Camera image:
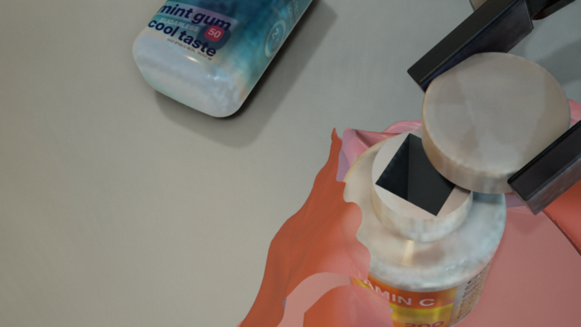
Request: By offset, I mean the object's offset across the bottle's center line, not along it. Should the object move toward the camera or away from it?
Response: toward

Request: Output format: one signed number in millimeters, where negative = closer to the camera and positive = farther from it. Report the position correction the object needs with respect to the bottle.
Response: -10.0

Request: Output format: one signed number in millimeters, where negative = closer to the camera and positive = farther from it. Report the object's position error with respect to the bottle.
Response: 10.0

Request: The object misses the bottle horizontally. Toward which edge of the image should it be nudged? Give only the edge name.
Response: left

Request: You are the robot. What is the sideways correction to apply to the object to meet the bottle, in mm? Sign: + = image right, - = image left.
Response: -17.5 mm
